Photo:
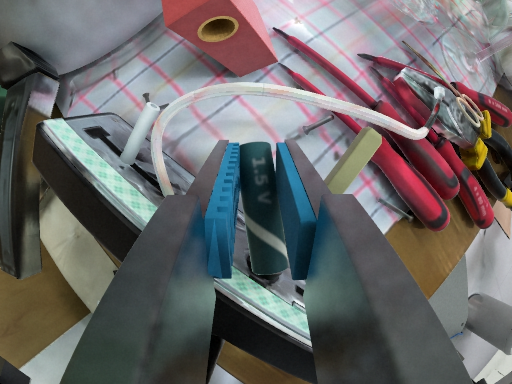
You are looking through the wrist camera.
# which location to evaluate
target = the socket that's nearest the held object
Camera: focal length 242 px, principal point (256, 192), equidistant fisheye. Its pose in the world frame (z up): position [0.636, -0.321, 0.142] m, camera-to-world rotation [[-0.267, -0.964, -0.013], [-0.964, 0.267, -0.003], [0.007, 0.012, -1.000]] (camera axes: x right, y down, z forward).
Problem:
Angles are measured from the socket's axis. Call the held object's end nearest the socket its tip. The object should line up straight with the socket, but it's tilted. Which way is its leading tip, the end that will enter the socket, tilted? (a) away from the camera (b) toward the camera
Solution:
a
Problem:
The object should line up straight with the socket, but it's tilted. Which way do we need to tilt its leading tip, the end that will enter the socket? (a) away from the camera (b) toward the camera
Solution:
b
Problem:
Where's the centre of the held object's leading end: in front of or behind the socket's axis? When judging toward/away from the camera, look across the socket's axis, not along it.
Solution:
behind
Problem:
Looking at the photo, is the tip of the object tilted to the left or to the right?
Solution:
To the right.
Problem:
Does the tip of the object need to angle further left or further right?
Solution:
Further left
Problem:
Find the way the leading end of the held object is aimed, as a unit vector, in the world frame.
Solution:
[0.99, -0.12, -0.08]
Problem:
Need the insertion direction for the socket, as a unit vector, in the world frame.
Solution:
[1.00, 0.00, 0.00]
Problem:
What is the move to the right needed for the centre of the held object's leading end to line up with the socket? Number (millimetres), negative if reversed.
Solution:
0
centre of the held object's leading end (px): (252, 146)
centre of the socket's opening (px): (218, 29)
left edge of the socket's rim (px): (201, 34)
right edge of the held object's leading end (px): (270, 143)
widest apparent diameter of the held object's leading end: 36 px
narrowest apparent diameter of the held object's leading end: 9 px
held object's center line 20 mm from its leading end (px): (260, 199)
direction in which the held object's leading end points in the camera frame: [-0.14, -0.99, 0.07]
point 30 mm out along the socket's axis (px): (234, 86)
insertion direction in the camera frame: [-0.27, -0.96, -0.01]
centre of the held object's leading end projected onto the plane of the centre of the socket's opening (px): (219, 31)
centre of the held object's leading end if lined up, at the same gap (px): (251, 145)
